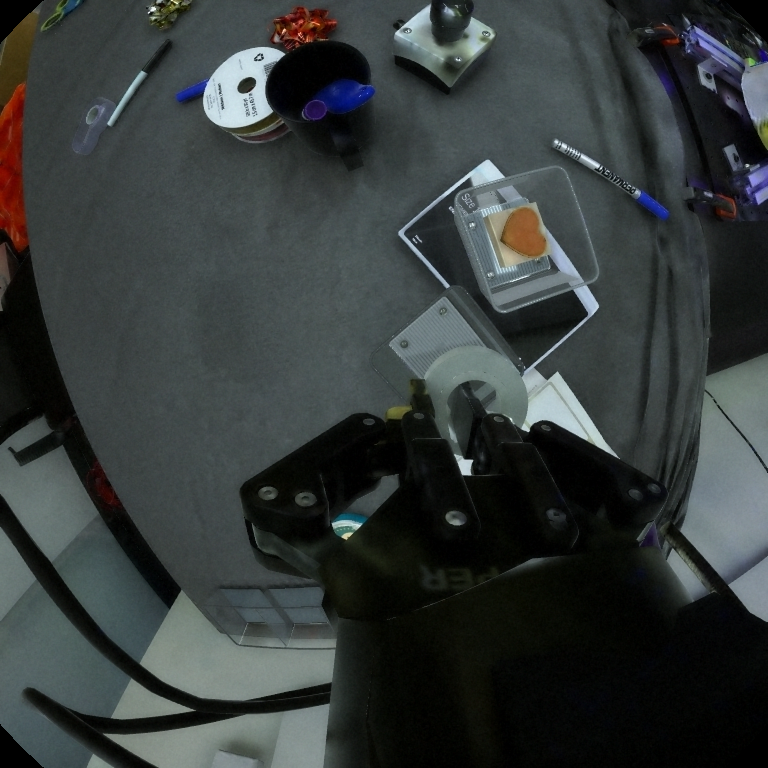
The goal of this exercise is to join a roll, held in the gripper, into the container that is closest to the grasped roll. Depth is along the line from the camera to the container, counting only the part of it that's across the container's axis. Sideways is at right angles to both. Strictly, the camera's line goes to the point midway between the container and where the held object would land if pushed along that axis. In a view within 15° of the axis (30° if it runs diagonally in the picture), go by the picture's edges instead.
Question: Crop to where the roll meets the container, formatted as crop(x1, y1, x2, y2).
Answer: crop(290, 200, 640, 550)
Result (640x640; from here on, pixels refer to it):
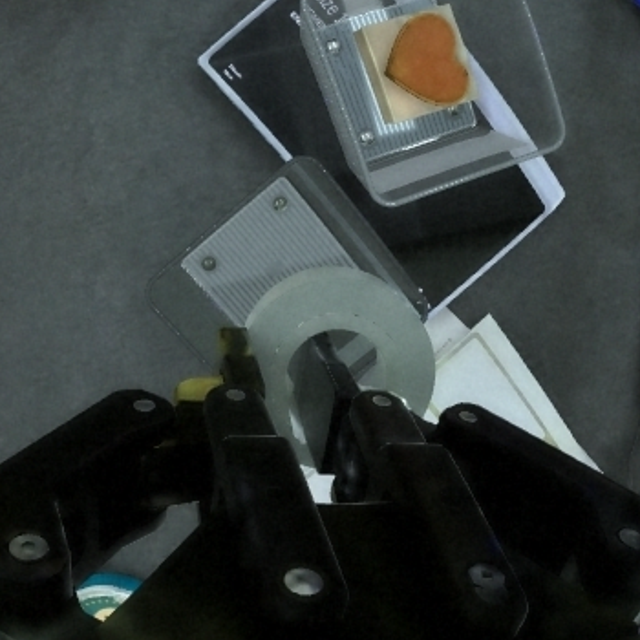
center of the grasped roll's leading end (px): x=331, y=357
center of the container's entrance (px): x=291, y=303
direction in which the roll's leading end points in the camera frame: [0.15, -0.27, 0.95]
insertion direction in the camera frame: [0.05, -0.31, 0.95]
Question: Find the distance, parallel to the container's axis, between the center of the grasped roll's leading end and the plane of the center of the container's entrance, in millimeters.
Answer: Hard to tell from this far: about 88 to 118 mm. A closer look would settle it.
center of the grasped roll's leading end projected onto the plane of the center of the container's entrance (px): x=286, y=276
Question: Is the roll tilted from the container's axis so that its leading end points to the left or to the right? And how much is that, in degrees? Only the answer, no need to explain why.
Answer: right, 4°
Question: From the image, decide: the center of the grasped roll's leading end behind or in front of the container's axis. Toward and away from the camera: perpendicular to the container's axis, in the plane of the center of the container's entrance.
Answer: in front
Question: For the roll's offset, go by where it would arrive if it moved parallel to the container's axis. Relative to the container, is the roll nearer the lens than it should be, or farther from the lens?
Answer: Nearer
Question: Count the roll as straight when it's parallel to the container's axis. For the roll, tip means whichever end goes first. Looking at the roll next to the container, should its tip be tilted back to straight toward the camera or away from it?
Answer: Its tip should be tilted back toward the camera.
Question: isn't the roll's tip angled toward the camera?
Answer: no
